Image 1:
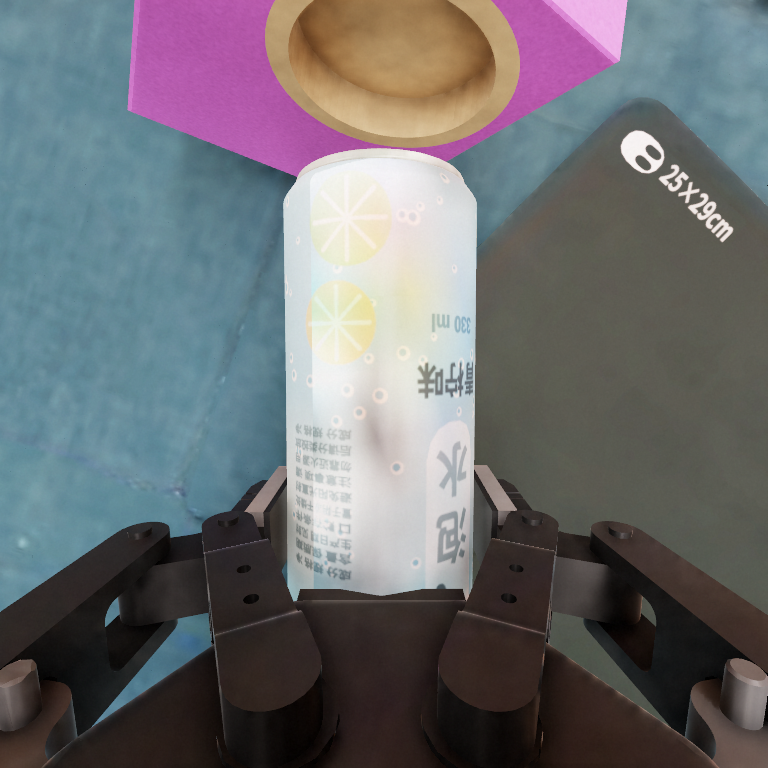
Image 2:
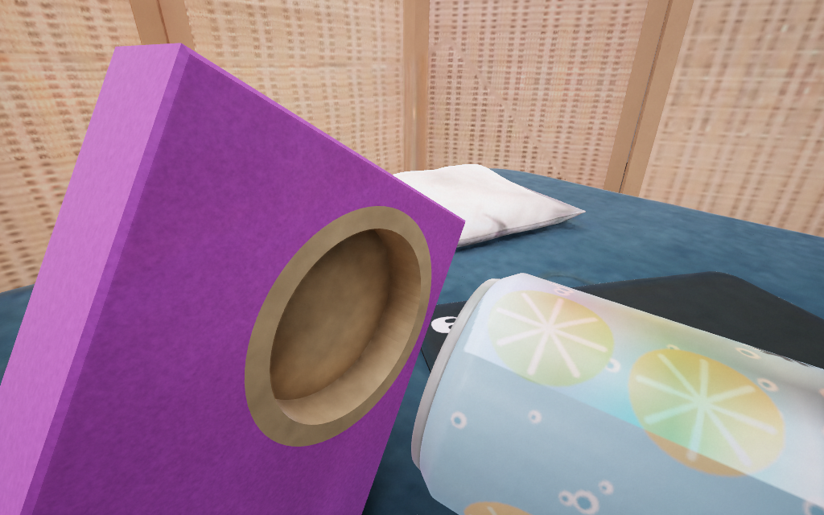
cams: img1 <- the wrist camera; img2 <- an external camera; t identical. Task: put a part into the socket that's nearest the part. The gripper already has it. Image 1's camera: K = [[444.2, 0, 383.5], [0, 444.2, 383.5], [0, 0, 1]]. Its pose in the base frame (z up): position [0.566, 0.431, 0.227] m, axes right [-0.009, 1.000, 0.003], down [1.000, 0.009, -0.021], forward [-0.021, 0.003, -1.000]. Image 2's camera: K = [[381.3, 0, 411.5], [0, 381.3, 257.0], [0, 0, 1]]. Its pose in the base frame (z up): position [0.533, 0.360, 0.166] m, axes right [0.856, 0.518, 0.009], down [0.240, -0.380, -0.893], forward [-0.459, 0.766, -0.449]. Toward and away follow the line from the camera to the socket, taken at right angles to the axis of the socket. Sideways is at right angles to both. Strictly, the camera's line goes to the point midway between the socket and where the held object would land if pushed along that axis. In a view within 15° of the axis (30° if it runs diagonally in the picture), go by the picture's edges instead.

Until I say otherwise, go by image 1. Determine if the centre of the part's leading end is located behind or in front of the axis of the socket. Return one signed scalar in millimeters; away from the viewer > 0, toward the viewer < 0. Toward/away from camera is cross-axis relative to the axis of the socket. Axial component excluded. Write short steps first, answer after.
Image 1: leading end at [380, 185], socket at [391, 77]
Image 2: leading end at [459, 368], socket at [360, 327]
Let g be the gap along the axis, d the offset away from image 1's camera, and s the offset to the right in image 1
s ≈ 1.1 mm
In image 1 it looks 26.3 mm out along the axis: 0.81 g + 0.58 d = 26.3
In image 2 it looks -2.9 mm across the axis (down is positive): 0.72 d - 0.69 s = -2.9
Solving: g = 34.6 mm, d = -3.0 mm
Final answer: -3.0
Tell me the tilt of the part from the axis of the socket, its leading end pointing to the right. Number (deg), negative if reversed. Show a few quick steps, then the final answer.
Leading end at [380, 185]
50 mm back along its center line: [378, 357]
If it were straight, that would be at [356, 355]
The difference has a component of 22.5 px to the right
At about 3.4 px/mm, that's 22.5 / 3.4 = 6.6 mm
Its rear end leans asin(6.6 / 50) = 8° that way, so its leading end points to the left
Final answer: -8
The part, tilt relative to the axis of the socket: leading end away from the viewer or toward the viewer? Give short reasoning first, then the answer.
If it were straight, the part would be seen about 65° from end-on
It's seen about 69° from end-on
Its rear end leans 69 - 65 = 4° away from the viewer, so its leading end points toward the viewer
Final answer: Toward
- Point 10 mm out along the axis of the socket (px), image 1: [386, 109]
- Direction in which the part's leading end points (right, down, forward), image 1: [0.01, -1.00, -0.06]
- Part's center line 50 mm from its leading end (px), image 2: [688, 477]
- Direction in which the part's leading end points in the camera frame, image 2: [-0.85, -0.31, 0.42]
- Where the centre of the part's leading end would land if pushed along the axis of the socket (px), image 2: [362, 317]
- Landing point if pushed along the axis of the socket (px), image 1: [395, 70]
